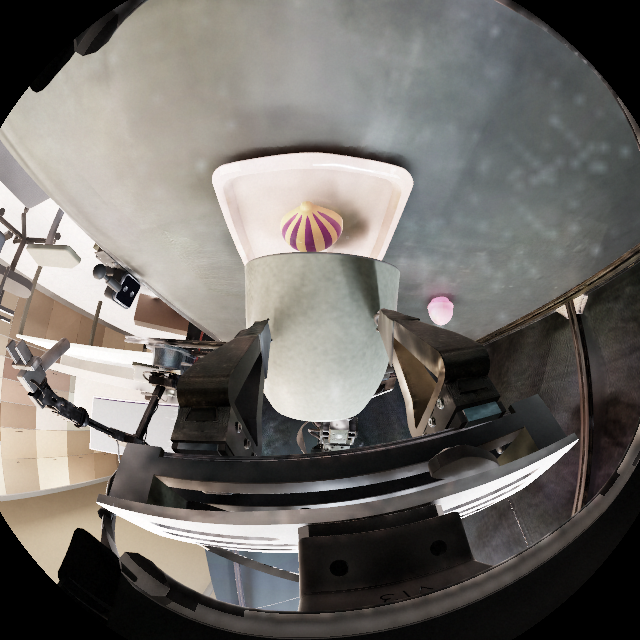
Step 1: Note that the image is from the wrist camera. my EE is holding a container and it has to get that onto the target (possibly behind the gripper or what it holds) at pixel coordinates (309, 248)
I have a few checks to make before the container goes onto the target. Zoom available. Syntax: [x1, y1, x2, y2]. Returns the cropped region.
[190, 150, 440, 400]
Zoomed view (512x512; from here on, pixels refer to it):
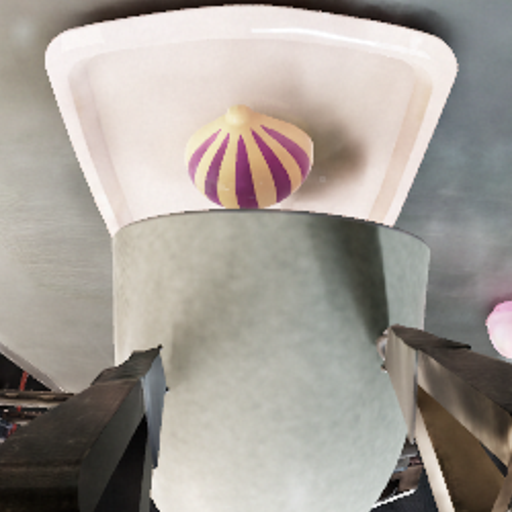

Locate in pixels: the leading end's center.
(270,246)

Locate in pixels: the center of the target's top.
(245,202)

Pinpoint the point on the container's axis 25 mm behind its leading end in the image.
(268,309)

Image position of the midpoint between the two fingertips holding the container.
(271,344)

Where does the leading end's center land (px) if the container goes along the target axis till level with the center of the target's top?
(271,202)

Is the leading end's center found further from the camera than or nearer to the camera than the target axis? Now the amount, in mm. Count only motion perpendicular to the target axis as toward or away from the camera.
1 mm nearer

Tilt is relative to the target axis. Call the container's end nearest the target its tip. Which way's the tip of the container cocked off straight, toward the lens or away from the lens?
Toward

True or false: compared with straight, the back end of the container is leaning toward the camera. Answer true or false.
false

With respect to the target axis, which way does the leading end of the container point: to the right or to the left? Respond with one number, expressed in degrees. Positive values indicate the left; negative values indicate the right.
0

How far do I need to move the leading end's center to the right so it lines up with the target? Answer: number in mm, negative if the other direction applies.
-11

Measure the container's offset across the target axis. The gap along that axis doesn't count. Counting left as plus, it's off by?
-11 mm

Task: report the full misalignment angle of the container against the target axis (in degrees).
19
